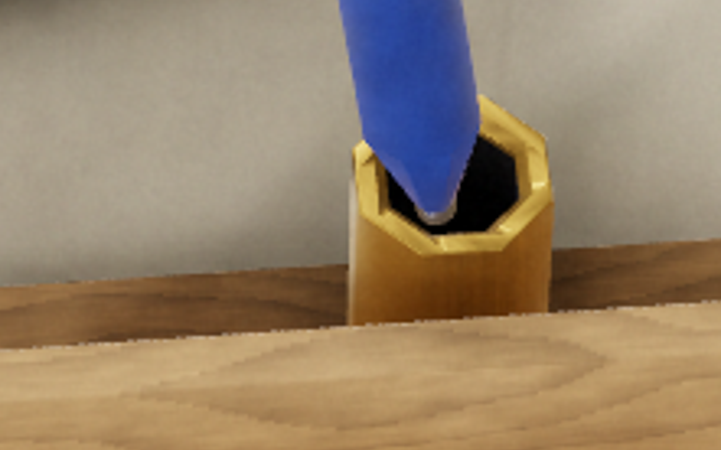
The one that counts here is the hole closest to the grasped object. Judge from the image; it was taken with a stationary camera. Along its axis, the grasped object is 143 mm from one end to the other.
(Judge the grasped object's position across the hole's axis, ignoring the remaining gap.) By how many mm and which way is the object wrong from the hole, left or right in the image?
1.2 mm left

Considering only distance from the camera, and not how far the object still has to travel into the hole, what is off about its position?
It is too close to the camera

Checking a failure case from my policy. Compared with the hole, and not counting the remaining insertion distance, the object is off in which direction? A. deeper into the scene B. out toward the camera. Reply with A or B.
B

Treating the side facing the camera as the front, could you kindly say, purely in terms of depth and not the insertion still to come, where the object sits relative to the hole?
In front of it

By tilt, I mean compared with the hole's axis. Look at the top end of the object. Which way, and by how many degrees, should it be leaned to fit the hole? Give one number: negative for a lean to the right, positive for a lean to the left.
-6.8°

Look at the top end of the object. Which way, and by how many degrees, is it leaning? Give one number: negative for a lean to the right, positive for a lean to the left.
+6.8°
